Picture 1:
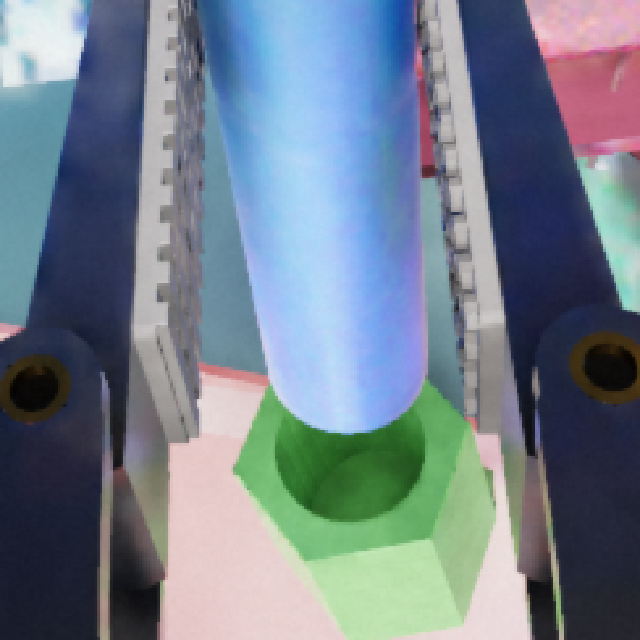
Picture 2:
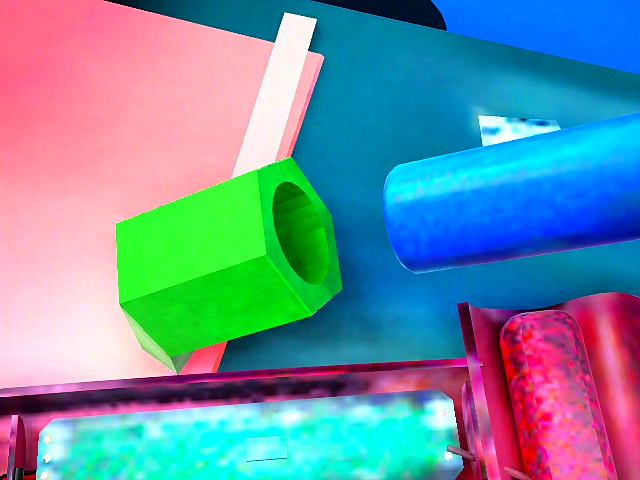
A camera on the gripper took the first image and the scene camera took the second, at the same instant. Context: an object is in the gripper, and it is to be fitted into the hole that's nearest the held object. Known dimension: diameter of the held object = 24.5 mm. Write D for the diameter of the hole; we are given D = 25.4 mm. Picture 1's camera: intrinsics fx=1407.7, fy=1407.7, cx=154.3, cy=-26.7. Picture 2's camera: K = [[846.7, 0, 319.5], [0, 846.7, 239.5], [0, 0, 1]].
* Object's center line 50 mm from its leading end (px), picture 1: [325, 174]
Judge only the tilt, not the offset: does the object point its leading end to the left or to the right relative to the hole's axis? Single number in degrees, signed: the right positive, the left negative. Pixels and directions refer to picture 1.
-7
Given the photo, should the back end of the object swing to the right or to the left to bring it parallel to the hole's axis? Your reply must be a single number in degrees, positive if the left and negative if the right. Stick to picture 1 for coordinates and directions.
+7
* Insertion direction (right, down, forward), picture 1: [0.28, 0.65, 0.71]
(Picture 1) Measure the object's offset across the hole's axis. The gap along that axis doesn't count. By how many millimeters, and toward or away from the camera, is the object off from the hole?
0.7 mm away from the camera.
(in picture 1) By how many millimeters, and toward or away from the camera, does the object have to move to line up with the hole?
0.7 mm toward the camera.
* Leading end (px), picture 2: [401, 220]
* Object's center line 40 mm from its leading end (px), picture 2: [582, 187]
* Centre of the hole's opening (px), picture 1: [349, 446]
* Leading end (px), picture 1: [347, 365]
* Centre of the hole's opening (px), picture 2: [301, 232]
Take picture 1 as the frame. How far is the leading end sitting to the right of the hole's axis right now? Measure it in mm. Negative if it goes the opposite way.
+4.6
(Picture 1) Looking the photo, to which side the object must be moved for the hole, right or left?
Left
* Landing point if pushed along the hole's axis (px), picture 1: [373, 432]
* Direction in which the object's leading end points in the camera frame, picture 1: [0.15, 0.70, 0.70]
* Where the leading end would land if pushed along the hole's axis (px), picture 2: [307, 251]
